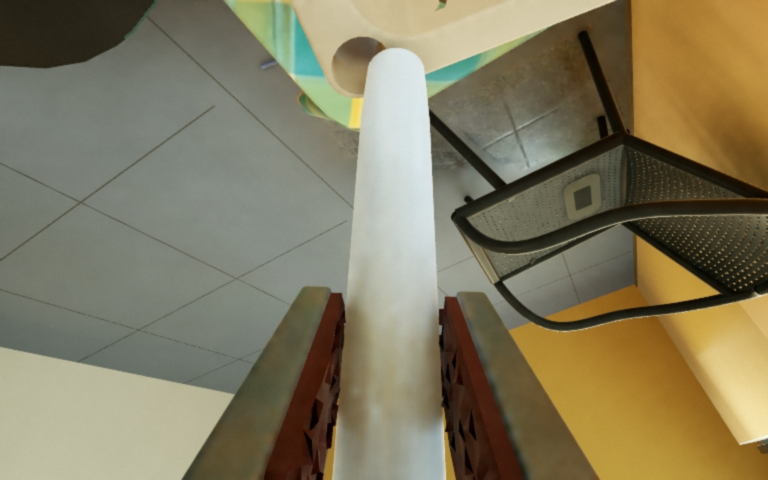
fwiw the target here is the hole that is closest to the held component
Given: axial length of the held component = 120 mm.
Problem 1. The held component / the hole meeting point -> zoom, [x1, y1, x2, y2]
[330, 10, 620, 300]
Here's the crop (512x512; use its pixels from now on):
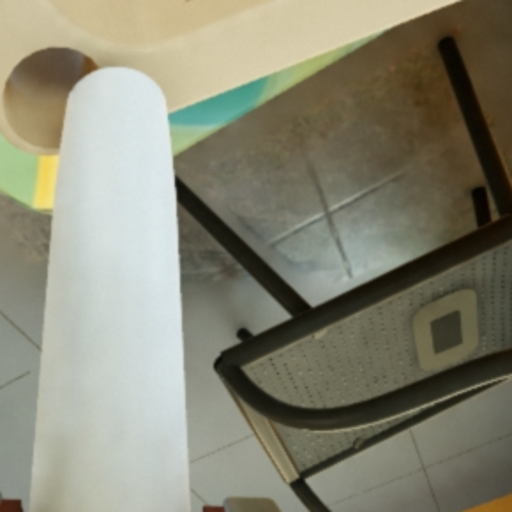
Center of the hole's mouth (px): (55, 100)
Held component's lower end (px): (116, 109)
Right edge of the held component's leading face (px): (166, 99)
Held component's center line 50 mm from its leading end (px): (111, 398)
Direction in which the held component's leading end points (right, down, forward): [0.03, -0.88, 0.47]
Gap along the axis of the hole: 4.1 mm
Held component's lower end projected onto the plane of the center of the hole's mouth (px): (111, 95)
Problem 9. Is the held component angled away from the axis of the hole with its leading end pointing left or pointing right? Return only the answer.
Right
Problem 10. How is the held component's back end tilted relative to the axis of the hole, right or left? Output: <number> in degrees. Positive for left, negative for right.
+14
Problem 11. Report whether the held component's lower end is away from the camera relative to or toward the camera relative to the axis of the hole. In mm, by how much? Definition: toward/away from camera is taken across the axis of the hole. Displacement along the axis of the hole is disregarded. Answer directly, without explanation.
Away, 2.5 mm
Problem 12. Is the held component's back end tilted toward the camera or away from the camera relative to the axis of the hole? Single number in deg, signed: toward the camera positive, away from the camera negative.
-5
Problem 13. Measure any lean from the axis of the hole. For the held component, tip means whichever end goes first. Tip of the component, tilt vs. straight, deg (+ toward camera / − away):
5°
